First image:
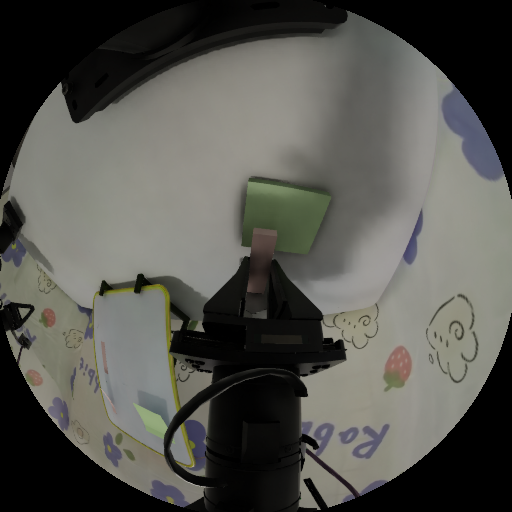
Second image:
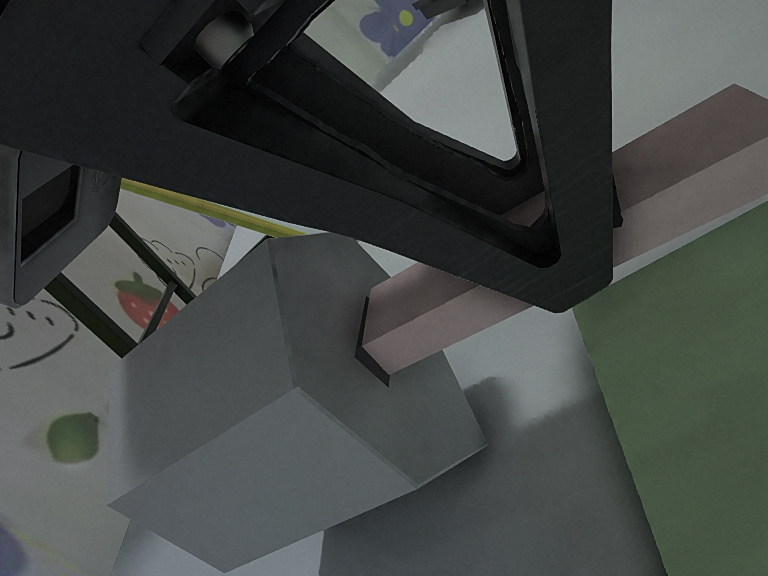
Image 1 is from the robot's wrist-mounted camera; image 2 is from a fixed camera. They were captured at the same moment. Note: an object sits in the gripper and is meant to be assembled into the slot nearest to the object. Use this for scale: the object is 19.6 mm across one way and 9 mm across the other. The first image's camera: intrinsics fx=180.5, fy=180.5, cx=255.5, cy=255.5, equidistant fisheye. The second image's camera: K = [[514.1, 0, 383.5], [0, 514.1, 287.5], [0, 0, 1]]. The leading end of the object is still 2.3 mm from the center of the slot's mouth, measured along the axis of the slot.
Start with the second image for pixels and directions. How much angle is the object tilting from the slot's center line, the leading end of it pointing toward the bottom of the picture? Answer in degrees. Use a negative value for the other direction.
-4
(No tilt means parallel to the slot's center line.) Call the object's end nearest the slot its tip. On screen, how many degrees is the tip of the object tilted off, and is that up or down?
4°, up
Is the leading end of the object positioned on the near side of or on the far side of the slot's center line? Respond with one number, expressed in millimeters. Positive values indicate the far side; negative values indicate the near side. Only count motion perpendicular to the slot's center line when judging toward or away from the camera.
-1.1
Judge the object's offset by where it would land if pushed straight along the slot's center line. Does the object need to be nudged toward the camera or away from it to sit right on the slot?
Away from it
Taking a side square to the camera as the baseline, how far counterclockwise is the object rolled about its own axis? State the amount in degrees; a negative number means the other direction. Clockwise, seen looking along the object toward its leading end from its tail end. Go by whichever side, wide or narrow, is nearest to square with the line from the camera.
31
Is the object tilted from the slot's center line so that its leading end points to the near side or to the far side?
Near side
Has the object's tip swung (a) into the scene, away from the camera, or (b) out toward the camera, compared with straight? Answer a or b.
b
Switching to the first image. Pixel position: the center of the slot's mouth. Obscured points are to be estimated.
[254, 289]
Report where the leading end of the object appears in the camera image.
[255, 289]
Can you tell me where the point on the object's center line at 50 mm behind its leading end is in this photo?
[261, 255]
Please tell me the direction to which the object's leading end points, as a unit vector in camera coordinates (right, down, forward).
[-0.11, 0.75, 0.65]
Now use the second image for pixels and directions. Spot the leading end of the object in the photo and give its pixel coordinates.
[379, 329]
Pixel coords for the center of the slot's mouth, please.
[376, 338]
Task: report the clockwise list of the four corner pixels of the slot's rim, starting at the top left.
[366, 295], [395, 323], [388, 388], [354, 357]
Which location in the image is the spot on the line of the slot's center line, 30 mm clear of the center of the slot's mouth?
[495, 265]
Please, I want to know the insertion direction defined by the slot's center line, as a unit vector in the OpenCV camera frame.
[-0.75, 0.51, 0.42]
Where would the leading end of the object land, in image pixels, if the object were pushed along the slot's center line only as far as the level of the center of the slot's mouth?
[371, 334]
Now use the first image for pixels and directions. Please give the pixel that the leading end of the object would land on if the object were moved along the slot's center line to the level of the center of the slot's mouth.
[254, 290]
